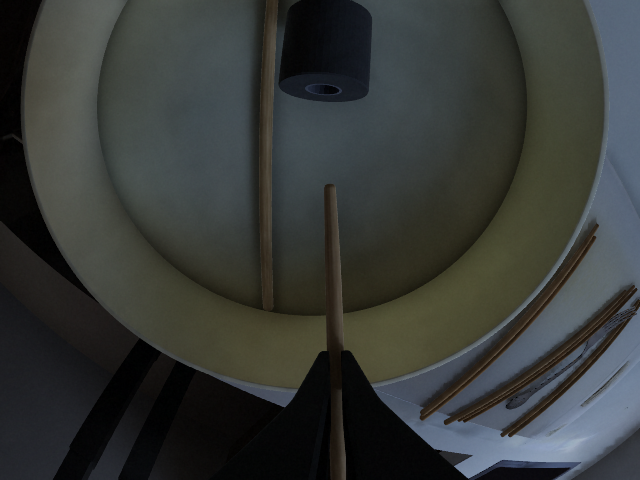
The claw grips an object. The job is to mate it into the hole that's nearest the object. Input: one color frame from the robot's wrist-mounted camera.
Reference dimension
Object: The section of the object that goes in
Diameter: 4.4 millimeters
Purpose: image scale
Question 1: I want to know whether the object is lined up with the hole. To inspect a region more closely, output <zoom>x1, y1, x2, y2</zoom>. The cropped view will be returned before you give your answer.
<zoom>230, 60, 520, 350</zoom>
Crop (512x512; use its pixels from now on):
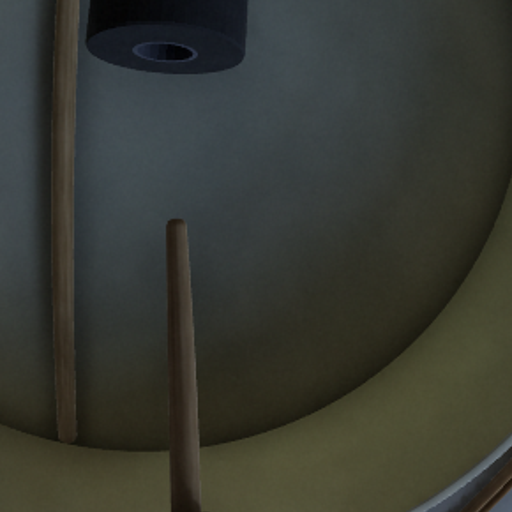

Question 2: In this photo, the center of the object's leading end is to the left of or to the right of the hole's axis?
Right

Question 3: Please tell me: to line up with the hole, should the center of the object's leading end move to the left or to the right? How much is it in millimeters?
4.4 mm left

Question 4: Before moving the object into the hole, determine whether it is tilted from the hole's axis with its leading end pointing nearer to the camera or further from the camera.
Further

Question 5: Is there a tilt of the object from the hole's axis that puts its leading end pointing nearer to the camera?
No

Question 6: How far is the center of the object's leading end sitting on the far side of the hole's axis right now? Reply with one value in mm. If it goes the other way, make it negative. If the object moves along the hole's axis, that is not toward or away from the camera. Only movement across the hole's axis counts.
-2.5

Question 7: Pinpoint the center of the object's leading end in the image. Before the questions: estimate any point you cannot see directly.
(175, 218)

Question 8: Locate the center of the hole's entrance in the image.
(164, 52)

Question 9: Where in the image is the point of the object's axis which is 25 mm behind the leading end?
(181, 357)

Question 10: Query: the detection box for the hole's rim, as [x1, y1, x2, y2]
[137, 43, 192, 60]

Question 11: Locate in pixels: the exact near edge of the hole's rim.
(165, 43)

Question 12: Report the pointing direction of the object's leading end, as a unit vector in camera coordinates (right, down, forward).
[-0.04, -0.99, -0.12]

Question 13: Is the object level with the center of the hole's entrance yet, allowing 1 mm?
No

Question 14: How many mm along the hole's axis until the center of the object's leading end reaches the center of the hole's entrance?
31.3 mm

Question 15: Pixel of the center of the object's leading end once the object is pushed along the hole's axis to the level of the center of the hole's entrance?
(189, 50)

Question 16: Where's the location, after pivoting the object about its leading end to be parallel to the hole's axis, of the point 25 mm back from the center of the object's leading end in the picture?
(164, 355)

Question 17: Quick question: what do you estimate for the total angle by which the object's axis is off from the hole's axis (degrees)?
7
